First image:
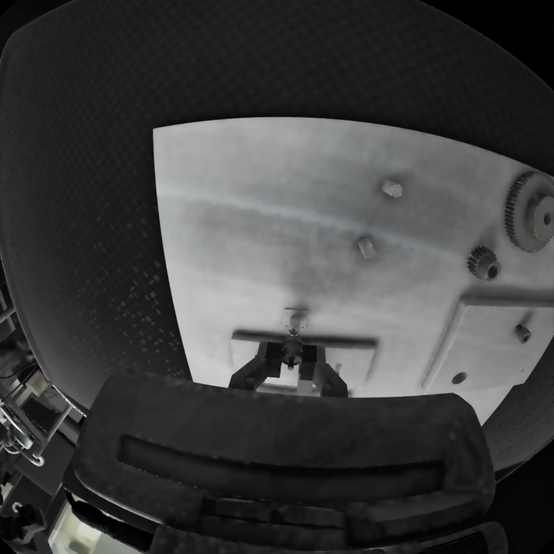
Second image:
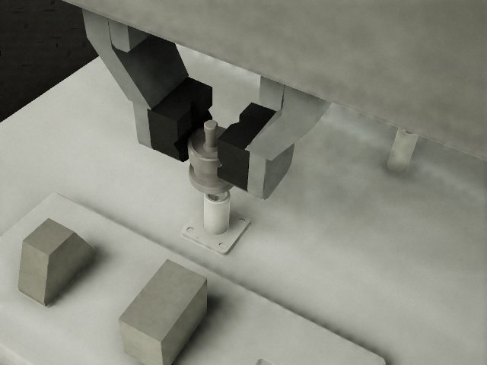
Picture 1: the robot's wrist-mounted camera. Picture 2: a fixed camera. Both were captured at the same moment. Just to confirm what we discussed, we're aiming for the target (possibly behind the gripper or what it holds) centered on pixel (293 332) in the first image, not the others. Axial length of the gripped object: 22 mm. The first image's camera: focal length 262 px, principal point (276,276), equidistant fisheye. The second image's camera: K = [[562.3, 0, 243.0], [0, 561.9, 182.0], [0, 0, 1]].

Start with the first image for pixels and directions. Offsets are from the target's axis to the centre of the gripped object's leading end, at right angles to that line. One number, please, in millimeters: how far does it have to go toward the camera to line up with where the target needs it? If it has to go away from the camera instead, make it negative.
+2 mm
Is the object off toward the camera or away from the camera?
away from the camera
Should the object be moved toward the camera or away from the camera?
toward the camera
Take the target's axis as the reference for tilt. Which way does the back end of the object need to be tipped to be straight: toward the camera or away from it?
The back end needs to be tipped toward the camera.
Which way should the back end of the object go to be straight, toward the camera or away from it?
Toward the camera, by 7°.
